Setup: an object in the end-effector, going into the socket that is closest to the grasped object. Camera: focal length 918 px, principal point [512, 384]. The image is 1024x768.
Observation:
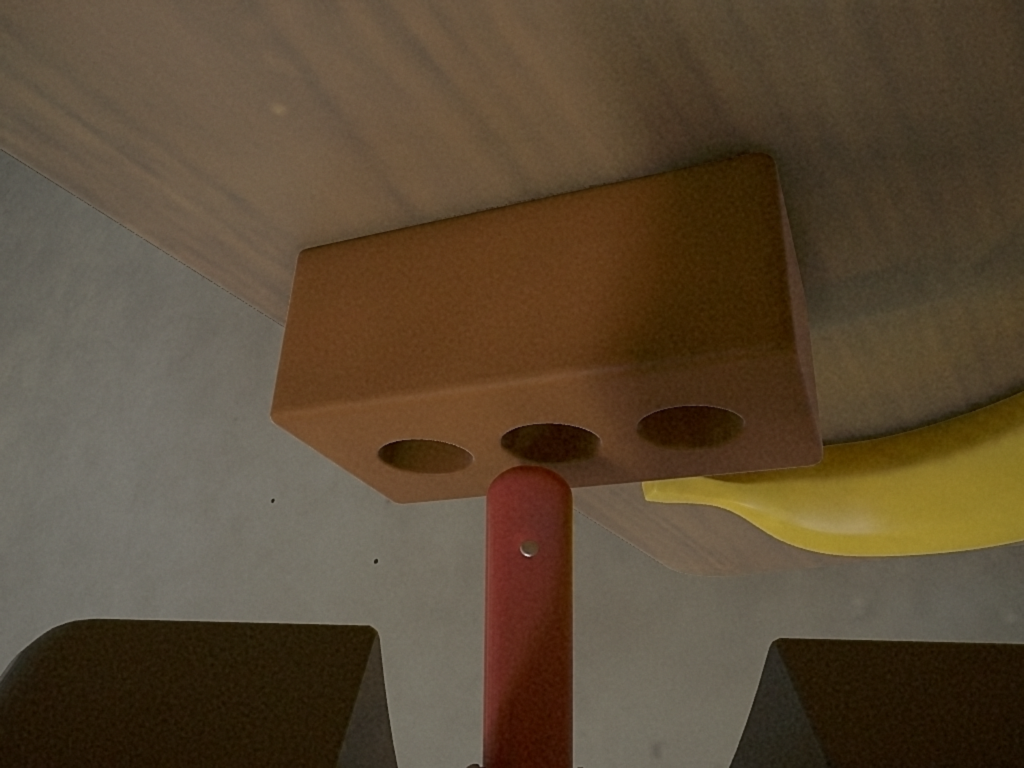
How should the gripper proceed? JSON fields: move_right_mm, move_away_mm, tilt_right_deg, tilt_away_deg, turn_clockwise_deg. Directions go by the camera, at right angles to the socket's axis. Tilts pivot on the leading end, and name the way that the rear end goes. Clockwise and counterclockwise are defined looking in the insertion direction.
{"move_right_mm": 4.1, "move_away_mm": -0.1, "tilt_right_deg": -1, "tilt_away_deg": 5, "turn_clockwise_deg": 0}

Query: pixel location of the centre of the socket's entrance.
[551, 443]

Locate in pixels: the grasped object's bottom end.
[529, 471]

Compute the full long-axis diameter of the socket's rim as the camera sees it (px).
100 px

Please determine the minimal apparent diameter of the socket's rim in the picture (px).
38 px

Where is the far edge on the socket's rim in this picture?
[550, 462]

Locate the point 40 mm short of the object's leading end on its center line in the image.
[528, 679]

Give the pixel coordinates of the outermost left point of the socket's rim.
[500, 442]

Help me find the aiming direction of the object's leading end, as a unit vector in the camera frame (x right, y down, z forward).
[0.02, -0.86, 0.52]

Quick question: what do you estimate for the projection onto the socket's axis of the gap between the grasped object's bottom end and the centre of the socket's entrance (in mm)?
6 mm

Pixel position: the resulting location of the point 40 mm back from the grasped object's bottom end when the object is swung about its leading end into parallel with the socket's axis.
[525, 683]

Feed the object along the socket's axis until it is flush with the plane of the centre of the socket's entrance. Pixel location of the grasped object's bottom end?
[530, 443]
